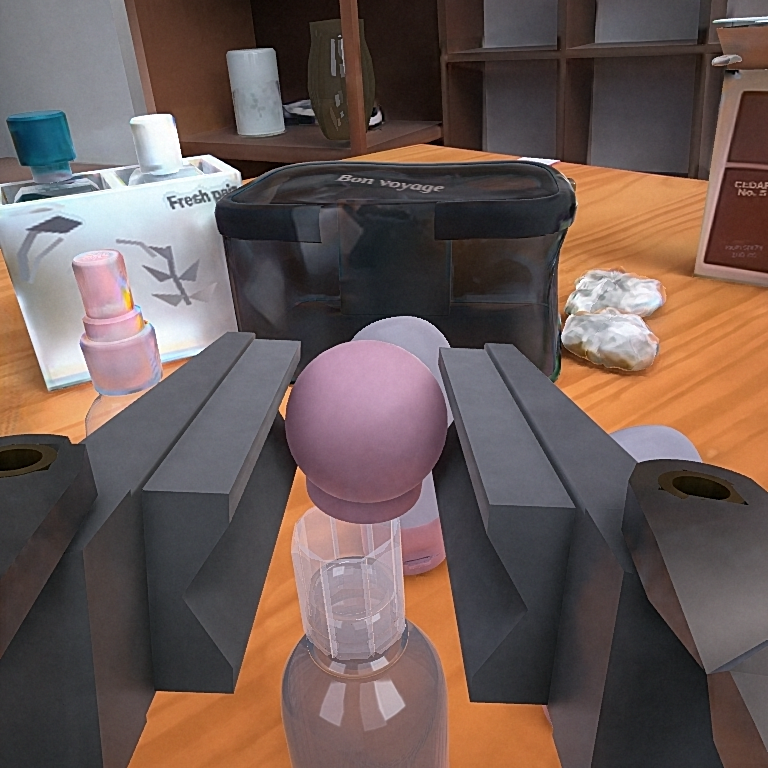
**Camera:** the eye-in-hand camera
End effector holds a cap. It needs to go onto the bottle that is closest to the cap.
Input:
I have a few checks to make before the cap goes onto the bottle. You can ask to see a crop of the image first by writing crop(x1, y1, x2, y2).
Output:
crop(150, 270, 520, 640)
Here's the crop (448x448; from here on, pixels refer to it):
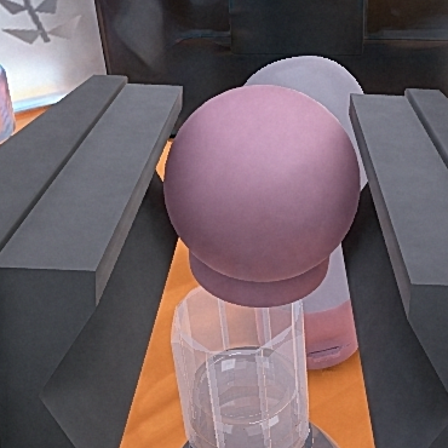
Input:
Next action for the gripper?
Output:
Swing the cap's tail end 6 degrees left and 5 degrees to the far side, pivoting on its lower end. Move the cap 4 mm left and 5 mm to the near side. Then slide it straight on.
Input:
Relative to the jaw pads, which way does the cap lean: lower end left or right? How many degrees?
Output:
0 degrees
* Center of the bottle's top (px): (236, 312)
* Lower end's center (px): (259, 259)
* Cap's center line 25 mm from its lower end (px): (265, 103)
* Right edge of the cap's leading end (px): (328, 256)
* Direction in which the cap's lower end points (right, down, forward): [-0.05, 0.84, 0.54]
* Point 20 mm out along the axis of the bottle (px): (223, 186)
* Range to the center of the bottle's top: 11.6 cm
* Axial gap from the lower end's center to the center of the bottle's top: 5 mm
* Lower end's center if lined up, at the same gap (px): (233, 283)
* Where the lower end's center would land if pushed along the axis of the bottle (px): (261, 287)
